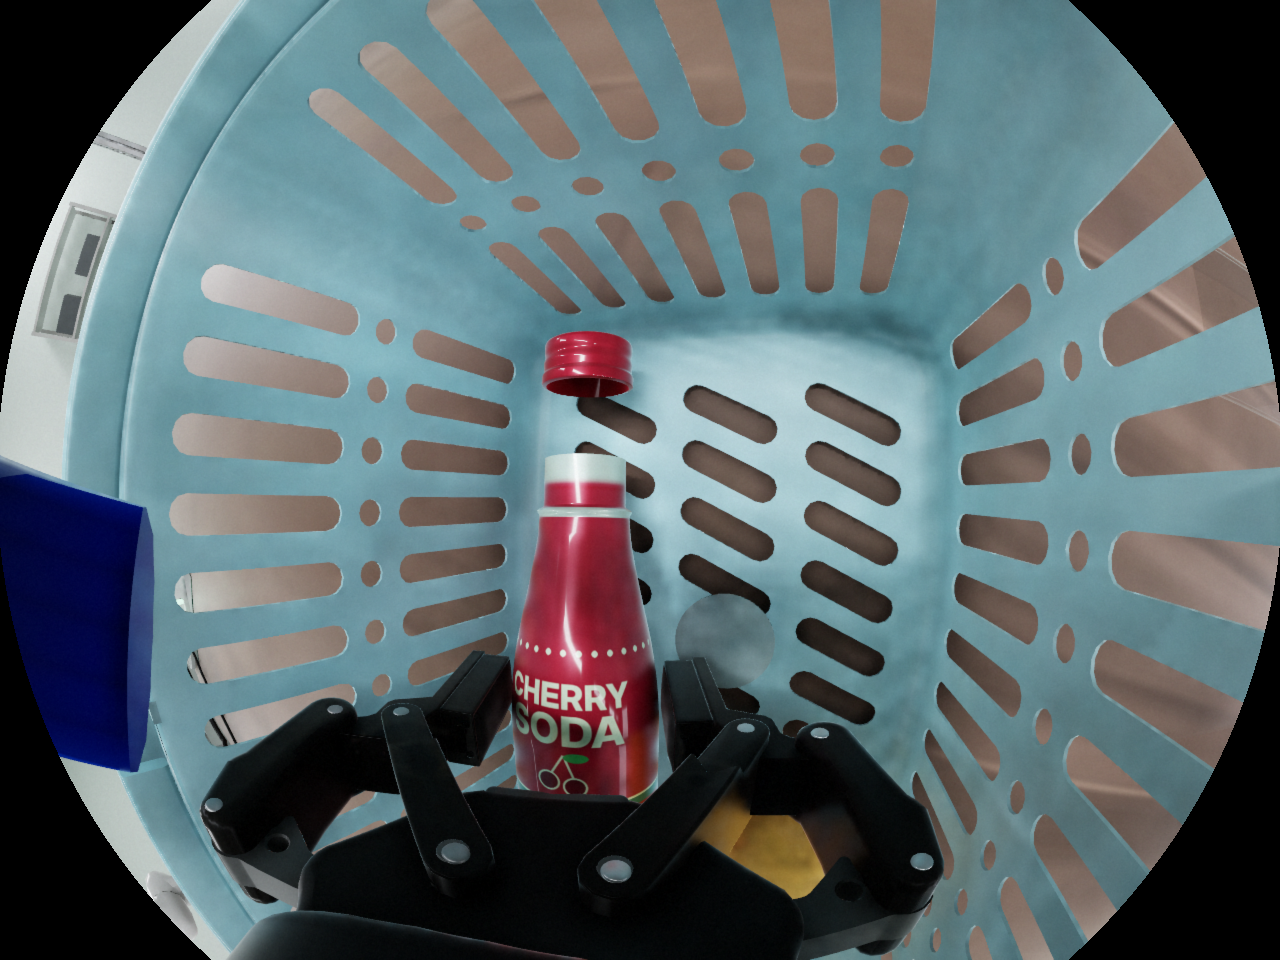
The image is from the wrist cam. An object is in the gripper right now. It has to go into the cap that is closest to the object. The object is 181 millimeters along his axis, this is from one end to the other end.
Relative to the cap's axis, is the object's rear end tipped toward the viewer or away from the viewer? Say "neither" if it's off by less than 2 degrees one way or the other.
toward
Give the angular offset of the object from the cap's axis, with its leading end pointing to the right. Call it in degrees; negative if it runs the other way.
1
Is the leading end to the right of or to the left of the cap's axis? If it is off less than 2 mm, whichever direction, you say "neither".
neither
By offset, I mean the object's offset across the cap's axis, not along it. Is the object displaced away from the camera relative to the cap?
Yes
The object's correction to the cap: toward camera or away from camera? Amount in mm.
Toward camera, 3 mm.
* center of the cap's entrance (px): (587, 388)
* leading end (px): (585, 460)
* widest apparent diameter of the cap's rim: 83 px
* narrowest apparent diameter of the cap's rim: 19 px
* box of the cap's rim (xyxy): [546, 377, 628, 397]
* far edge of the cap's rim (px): (587, 397)
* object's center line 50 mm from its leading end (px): (583, 601)
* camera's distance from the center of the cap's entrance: 15.9 cm
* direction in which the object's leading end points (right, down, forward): [0.01, -0.99, 0.11]
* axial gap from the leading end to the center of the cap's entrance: 0.026 m
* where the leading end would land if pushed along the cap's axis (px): (587, 390)
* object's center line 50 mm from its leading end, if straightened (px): (585, 599)
